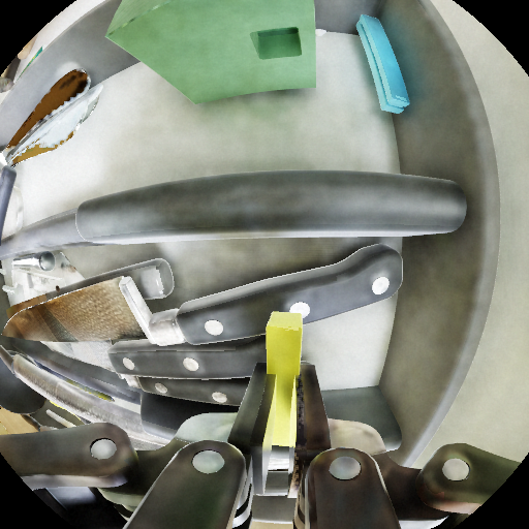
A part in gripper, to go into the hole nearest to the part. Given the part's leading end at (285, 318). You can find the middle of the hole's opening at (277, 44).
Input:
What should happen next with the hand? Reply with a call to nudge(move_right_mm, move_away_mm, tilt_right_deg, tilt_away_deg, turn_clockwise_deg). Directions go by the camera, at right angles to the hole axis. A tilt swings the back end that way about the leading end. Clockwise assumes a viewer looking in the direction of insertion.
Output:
nudge(0.9, 1.5, 1, -1, -2)

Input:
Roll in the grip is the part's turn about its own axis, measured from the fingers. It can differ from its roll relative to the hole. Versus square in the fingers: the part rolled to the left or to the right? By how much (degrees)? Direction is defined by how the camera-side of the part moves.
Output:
Left, 3°

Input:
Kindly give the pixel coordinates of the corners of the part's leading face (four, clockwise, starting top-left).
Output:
(271, 310), (302, 311), (302, 327), (265, 326)

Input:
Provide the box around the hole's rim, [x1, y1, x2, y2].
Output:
[248, 26, 302, 60]

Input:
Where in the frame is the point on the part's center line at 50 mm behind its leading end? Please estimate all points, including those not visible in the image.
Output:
(281, 428)

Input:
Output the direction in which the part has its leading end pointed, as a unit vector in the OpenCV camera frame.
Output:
[-0.01, -0.98, -0.21]

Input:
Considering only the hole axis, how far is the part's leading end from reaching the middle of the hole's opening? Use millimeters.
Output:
84 mm

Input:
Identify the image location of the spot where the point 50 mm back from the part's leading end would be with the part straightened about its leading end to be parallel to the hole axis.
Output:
(283, 429)

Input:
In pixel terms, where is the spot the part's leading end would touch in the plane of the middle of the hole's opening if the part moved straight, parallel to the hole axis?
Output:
(274, 41)
